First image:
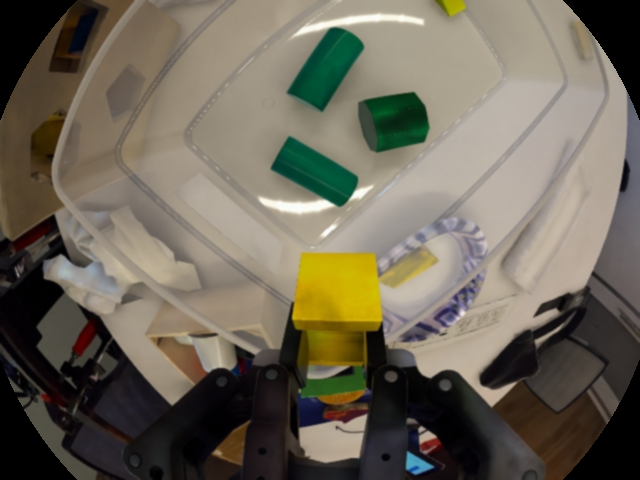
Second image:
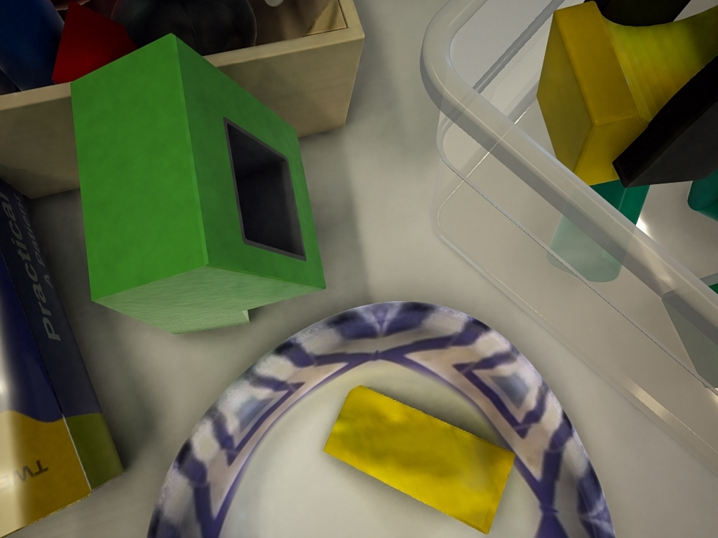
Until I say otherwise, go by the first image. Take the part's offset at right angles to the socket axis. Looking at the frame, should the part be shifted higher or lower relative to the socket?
Lower
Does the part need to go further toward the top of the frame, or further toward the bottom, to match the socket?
Further toward the bottom
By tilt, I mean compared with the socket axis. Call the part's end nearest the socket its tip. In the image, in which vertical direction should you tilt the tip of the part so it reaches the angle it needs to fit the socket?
Up
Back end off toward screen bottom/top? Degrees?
Toward screen top, 12°
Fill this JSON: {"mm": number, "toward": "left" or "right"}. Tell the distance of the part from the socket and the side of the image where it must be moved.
{"mm": 1, "toward": "left"}
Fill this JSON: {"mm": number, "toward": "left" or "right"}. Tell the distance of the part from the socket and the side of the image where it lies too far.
{"mm": 1, "toward": "right"}
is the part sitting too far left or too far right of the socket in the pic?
too far right
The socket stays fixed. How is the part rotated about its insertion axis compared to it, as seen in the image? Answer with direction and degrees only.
clockwise 9 degrees
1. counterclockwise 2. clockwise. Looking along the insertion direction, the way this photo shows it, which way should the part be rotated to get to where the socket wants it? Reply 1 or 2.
1
